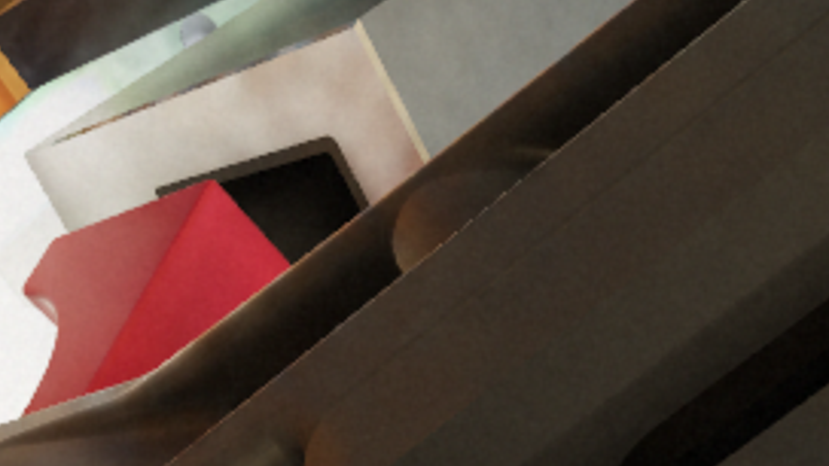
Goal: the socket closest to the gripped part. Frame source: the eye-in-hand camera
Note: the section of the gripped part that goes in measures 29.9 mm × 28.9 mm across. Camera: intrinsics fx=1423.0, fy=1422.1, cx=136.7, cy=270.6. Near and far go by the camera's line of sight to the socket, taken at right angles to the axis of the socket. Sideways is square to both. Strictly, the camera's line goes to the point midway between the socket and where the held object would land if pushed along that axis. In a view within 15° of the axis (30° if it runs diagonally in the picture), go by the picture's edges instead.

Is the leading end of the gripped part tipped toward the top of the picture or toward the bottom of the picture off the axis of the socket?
up

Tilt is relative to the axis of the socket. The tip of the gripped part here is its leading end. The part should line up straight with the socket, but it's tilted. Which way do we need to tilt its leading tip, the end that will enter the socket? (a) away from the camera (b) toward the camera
b

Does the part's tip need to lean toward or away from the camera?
It needs to lean toward the camera.

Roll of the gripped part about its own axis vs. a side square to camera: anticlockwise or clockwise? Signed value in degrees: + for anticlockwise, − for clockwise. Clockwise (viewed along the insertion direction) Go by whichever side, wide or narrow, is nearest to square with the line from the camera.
-30

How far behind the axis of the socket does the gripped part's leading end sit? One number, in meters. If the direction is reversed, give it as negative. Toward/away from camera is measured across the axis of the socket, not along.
+0.0012

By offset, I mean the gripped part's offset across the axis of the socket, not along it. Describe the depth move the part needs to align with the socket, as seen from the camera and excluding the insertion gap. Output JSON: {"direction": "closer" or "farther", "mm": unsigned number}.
{"direction": "closer", "mm": 1.2}

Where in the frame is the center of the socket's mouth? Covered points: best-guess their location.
[305, 291]

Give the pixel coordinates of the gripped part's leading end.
[210, 294]

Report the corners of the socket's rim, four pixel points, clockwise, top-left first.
[167, 198], [329, 150], [459, 396], [284, 408]

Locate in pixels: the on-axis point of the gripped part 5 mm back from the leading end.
[193, 325]

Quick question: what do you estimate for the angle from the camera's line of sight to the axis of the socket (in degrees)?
53°

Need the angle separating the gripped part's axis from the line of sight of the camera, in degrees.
55°

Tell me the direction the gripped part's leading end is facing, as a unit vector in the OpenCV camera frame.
[0.41, -0.71, 0.57]

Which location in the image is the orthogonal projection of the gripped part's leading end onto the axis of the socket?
[252, 336]

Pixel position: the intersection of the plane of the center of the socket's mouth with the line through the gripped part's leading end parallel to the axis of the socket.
[264, 251]
